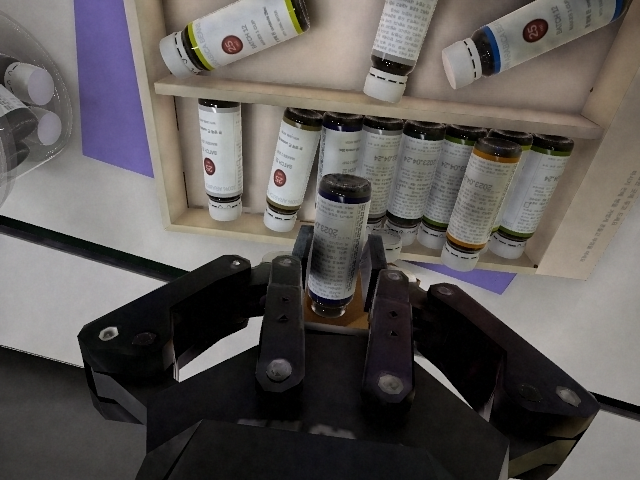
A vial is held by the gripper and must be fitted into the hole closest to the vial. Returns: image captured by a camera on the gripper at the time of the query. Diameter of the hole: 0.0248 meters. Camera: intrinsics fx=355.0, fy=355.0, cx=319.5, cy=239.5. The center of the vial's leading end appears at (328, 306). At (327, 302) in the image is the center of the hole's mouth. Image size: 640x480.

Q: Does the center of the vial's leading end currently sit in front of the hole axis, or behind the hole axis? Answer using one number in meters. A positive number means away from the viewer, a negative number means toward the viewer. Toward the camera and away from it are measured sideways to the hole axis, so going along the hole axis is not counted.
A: -0.0158
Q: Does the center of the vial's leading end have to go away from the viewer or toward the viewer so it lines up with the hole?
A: Away
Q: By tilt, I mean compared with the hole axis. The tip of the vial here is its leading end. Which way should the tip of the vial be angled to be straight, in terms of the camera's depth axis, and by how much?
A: Away from the camera, 5°
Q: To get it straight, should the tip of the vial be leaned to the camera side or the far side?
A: Lean it 5° to the far side.
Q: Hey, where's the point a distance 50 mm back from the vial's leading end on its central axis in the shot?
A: (340, 221)
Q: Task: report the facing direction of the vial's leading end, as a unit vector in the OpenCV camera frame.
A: [-0.10, 0.89, 0.45]
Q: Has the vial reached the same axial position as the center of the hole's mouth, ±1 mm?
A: No
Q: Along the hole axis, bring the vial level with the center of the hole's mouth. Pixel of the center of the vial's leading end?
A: (326, 322)
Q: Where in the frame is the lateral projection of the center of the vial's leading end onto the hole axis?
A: (329, 287)
